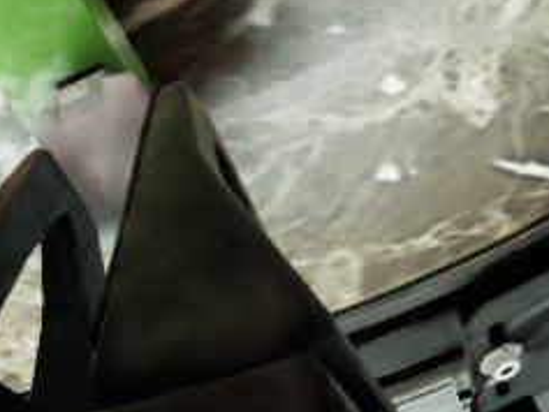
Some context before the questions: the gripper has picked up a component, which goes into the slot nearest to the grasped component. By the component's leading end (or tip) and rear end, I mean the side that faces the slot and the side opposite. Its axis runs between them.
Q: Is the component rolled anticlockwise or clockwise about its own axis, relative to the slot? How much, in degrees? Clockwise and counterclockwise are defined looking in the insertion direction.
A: 0°

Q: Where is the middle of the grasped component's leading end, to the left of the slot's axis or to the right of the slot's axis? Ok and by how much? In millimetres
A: 0.2 mm right

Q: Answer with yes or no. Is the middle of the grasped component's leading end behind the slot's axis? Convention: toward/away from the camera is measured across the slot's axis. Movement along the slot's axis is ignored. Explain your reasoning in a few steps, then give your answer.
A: Leading end at (84, 81), slot at (83, 81)
Gap along the axis ≈ 5.9 mm
Pushed straight in, it lands at (88, 69)
Its miss has a component of 12.5 px toward the viewer
Scale that way ≈ 4.12 px/mm
Offset = 12.5 / 4.12 = 3.0 mm
Answer: no
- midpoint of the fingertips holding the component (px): (113, 145)
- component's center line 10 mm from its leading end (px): (77, 103)
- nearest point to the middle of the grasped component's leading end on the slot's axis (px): (79, 93)
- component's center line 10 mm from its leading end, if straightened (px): (77, 104)
